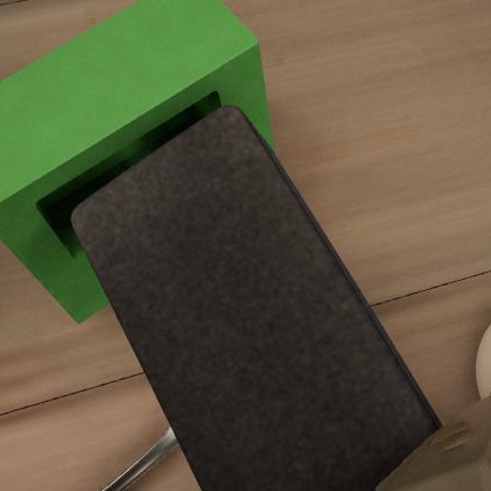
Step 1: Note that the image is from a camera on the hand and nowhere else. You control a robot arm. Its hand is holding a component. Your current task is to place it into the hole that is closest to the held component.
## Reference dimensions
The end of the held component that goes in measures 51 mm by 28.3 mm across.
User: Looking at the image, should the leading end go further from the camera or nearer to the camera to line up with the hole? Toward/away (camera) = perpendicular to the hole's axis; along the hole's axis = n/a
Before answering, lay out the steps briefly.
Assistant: Leading end at (168, 168), hole at (143, 178)
Gap along the axis ≈ 5.7 mm
Pushed straight in, it lands at (157, 154)
Its miss has a component of 10.7 px nearer to the camera
Scale that way ≈ 2.16 px/mm
Offset = 10.7 / 2.16 = 5.0 mm
=> further
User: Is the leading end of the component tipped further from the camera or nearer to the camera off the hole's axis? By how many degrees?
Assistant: nearer, 7°
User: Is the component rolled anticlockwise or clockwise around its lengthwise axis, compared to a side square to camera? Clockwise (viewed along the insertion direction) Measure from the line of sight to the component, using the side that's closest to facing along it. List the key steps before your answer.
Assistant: Across its leading end, its midline runs from (94, 217) to (244, 118)
Square to the camera, that would run from (87, 212) to (248, 125)
So it's rolled about 11° anticlockwise
=> anticlockwise
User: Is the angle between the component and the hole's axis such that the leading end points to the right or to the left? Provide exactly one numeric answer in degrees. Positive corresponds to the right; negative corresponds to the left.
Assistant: 8
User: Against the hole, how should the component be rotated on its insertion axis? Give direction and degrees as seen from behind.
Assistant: Clockwise 16°
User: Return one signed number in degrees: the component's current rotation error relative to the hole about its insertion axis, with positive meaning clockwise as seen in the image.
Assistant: -16
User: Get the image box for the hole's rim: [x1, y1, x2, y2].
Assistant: [32, 88, 233, 259]
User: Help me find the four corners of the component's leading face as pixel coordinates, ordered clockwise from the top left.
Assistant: (67, 204), (227, 97), (259, 136), (118, 228)
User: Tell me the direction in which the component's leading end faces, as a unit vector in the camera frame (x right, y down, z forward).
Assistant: [-0.48, -0.83, 0.30]
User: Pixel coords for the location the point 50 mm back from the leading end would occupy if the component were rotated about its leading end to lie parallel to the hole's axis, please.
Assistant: (280, 311)
